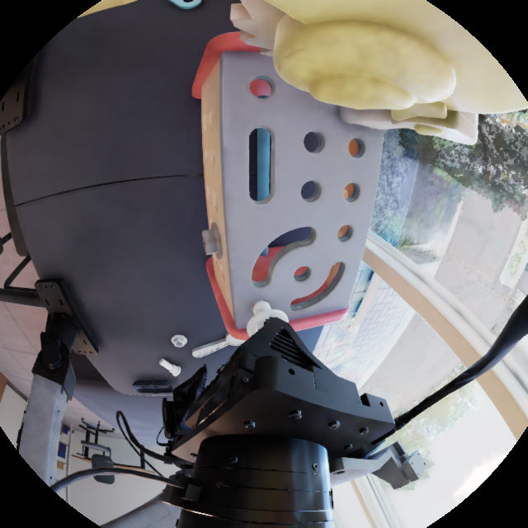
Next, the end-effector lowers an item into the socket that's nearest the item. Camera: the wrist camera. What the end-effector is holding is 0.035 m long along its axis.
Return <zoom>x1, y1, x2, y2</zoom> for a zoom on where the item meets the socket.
<zoom>200, 250, 300, 350</zoom>
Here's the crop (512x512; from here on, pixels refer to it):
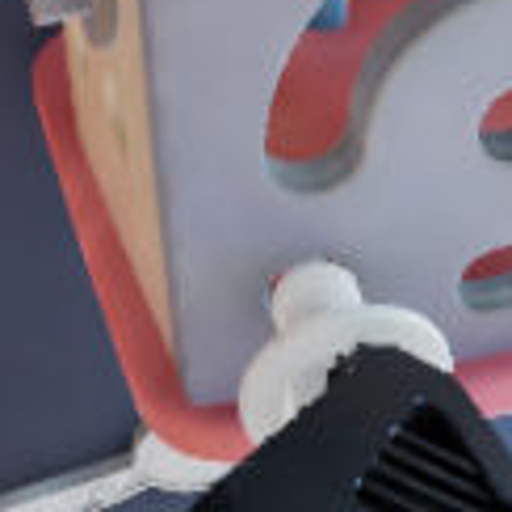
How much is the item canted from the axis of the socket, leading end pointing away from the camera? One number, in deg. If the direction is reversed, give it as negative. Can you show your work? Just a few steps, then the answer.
Leading end at [310, 288]
10 mm back along its center line: [324, 328]
If it were straight, that would be at [324, 328]
The difference has a component of 0.6 px closer to the camera
At about 4.08 px/mm, that's 0.6 / 4.08 = 0.1 mm
Its tail end leans asin(0.1 / 10) = 1° that way, so its leading end points farther from the camera
Final answer: +1
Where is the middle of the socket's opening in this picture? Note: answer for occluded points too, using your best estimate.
[310, 294]
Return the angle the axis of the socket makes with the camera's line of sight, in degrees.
45 deg
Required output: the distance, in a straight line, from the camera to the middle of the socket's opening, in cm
19.0 cm
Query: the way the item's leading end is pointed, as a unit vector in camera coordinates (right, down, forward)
[-0.24, -0.51, 0.83]
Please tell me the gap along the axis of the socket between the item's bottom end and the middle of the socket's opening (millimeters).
0.6 mm
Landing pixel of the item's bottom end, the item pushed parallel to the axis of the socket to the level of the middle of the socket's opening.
[309, 286]
